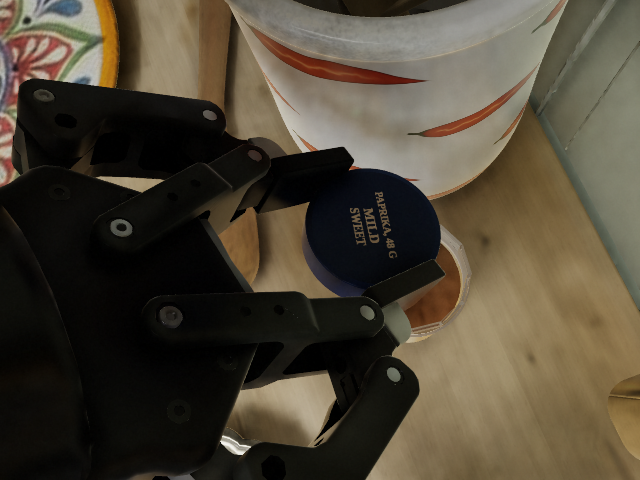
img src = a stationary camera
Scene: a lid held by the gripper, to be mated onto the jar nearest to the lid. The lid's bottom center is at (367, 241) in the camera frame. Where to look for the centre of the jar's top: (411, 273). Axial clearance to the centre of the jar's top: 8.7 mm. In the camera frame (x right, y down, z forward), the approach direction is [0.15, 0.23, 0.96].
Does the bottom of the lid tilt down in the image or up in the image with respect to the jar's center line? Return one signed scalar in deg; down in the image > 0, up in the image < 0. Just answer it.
14

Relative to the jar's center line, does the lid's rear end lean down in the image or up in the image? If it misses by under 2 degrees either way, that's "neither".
Up

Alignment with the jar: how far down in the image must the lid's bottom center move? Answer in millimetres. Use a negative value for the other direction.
11

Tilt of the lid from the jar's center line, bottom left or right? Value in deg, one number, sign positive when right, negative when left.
-14

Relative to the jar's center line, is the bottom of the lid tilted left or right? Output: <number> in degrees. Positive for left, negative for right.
14
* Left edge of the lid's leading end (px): (300, 235)
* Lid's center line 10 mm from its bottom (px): (372, 228)
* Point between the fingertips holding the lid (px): (383, 224)
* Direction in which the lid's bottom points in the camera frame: [-0.11, 0.46, 0.88]
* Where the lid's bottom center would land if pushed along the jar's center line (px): (368, 246)
